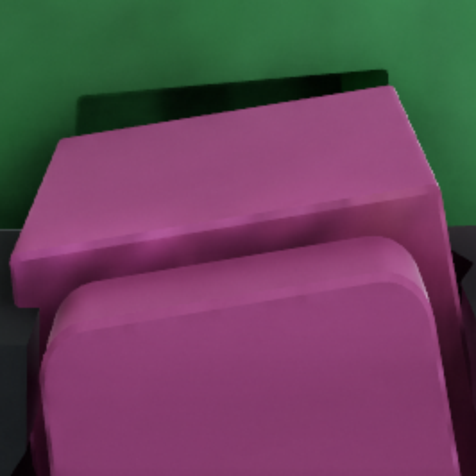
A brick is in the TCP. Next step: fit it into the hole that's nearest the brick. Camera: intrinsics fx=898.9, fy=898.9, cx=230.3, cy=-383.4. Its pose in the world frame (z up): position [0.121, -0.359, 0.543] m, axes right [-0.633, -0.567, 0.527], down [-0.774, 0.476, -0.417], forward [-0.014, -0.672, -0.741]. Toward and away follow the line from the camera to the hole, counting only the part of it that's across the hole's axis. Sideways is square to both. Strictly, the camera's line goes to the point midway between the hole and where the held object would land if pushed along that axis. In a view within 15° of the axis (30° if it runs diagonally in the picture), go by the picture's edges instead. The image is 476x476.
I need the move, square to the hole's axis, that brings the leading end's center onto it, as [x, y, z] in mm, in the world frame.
[-0.3, -0.2, 0.1]
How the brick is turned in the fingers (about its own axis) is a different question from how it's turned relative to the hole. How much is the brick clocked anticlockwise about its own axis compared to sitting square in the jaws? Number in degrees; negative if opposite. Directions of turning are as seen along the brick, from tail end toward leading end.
8
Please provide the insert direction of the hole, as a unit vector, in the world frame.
[0.00, -0.42, -0.91]
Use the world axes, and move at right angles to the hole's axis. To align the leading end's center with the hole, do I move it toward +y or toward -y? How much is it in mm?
-y, 0.2 mm
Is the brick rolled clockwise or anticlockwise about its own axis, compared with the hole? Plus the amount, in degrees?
anticlockwise, 9 degrees
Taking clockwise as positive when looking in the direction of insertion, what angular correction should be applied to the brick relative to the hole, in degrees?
9°
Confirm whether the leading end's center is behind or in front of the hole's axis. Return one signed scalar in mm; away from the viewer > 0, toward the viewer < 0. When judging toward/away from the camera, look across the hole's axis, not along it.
-0.3
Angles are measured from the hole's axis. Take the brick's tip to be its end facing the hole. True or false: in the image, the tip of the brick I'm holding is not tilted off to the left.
True
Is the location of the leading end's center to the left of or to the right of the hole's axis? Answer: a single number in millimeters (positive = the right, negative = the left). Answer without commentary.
-0.3
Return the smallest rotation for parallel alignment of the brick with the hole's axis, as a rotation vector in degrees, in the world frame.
[13, -6, 3]
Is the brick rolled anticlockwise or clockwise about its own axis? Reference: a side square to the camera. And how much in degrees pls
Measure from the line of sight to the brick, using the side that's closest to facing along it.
anticlockwise, 7 degrees
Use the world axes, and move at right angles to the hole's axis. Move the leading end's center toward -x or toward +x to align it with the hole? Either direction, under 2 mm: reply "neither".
neither
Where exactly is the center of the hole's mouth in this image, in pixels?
(240, 260)
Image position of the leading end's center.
(252, 292)
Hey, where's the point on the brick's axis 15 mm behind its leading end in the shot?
(257, 417)
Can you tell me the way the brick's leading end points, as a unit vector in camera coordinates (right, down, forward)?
[0.00, 0.12, 0.99]
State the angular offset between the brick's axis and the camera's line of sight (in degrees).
30 degrees
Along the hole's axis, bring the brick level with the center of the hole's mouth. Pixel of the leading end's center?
(236, 259)
